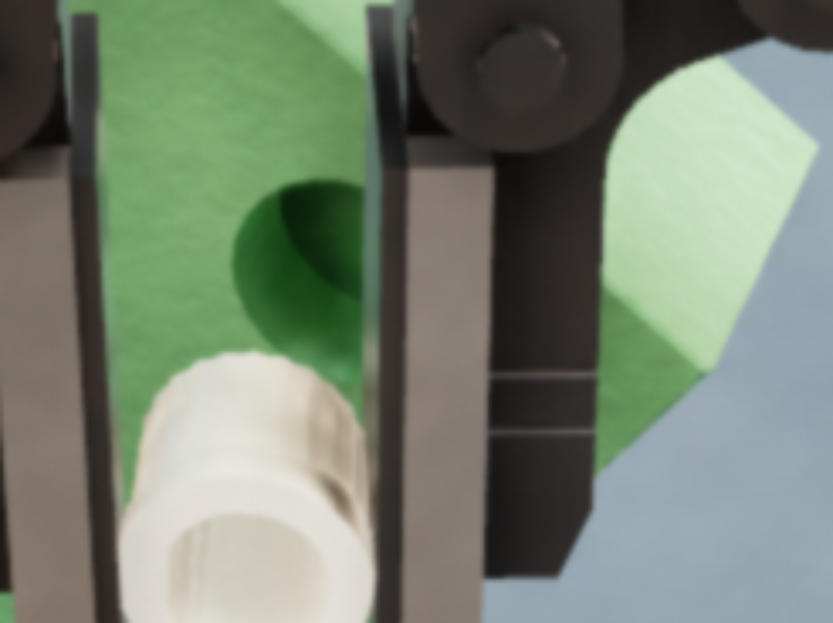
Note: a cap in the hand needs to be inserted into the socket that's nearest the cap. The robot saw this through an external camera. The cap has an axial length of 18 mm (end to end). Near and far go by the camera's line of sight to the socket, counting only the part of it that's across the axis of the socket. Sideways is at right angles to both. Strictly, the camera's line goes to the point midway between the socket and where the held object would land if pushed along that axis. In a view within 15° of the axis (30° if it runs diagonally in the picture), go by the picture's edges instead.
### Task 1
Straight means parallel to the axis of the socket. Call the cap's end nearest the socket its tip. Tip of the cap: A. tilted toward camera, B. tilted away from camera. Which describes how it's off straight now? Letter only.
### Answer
B
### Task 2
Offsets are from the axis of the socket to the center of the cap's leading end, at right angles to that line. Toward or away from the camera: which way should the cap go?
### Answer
Away from the camera
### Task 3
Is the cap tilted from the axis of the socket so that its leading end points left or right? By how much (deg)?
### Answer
left, 14 degrees
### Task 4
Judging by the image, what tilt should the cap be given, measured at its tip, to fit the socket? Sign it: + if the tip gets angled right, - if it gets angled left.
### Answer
14°
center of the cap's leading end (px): (253, 432)
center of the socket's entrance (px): (342, 282)
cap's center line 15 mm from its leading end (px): (242, 558)
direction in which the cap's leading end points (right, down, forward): [0.03, -0.56, 0.83]
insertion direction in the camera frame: [0.29, -0.54, 0.79]
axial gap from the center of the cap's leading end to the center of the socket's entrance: 28.1 mm
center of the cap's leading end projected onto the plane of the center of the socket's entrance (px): (377, 228)
